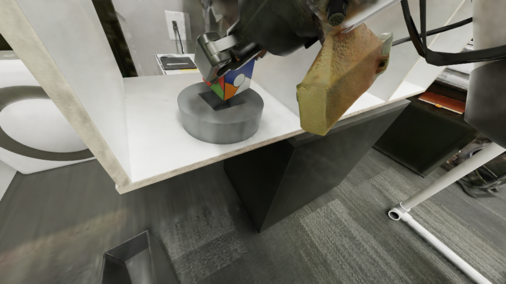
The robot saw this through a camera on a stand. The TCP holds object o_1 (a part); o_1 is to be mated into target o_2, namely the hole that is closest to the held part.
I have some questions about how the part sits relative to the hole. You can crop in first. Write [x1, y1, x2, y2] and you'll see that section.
[160, 50, 270, 160]
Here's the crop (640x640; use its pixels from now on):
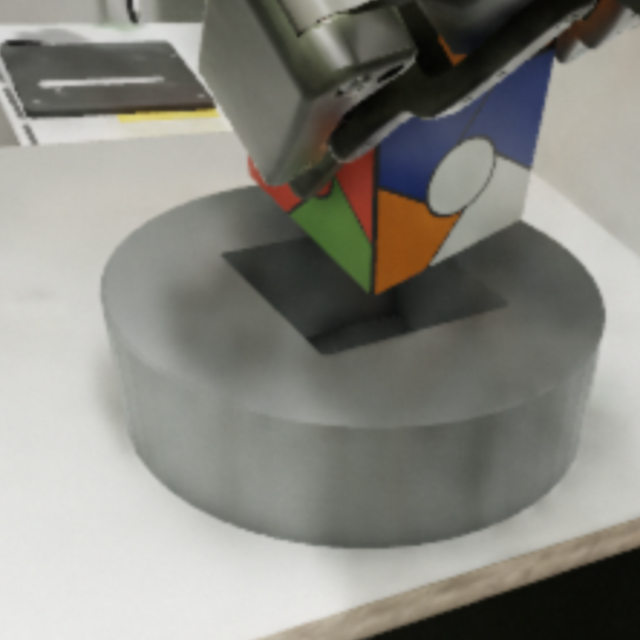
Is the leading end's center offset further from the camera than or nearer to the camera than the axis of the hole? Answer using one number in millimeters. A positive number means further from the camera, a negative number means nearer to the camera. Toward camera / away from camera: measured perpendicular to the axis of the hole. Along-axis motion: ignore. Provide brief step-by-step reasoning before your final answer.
Leading end at (388, 198), hole at (365, 279)
Gap along the axis ≈ 11.8 mm
Pushed straight in, it lands at (387, 235)
Its miss has a component of 45.4 px further from the camera
Scale that way ≈ 1.6 px/mm
Offset = 45.4 / 1.6 = 28.4 mm
=> 28.4
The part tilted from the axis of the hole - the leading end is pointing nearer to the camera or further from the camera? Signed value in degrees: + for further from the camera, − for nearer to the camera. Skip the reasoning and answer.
17
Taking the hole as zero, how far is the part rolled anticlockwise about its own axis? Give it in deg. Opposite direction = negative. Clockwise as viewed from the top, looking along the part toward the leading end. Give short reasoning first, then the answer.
Across its leading end, its midline runs from (308, 235) to (461, 163)
Matched to the hole, that would run from (300, 227) to (469, 171)
So it's rolled about 8° anticlockwise
=> 8
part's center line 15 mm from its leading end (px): (390, 156)
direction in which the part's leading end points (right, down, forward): [-0.17, 0.49, 0.86]
